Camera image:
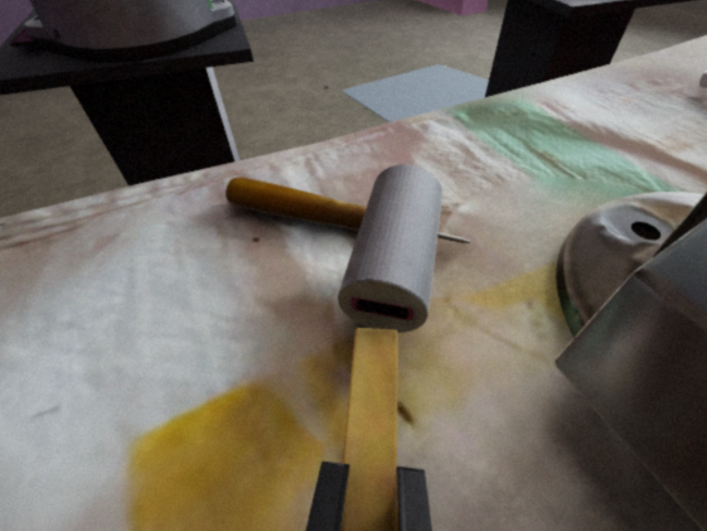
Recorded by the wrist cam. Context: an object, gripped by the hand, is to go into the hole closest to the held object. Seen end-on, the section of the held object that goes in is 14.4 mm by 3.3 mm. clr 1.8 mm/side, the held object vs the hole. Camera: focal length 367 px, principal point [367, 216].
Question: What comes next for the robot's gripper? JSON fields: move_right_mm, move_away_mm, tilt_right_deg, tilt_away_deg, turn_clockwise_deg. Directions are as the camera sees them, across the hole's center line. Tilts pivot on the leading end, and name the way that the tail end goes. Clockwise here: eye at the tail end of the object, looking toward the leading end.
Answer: {"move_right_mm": 0.2, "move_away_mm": 1.9, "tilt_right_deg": -9, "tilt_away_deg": -8, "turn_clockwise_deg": -3}
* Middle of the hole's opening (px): [381, 309]
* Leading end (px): [376, 329]
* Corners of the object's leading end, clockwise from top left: [355, 325], [398, 329], [397, 332], [355, 329]
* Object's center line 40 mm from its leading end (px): [368, 484]
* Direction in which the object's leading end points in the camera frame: [0.07, -0.80, 0.59]
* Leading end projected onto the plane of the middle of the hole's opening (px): [381, 306]
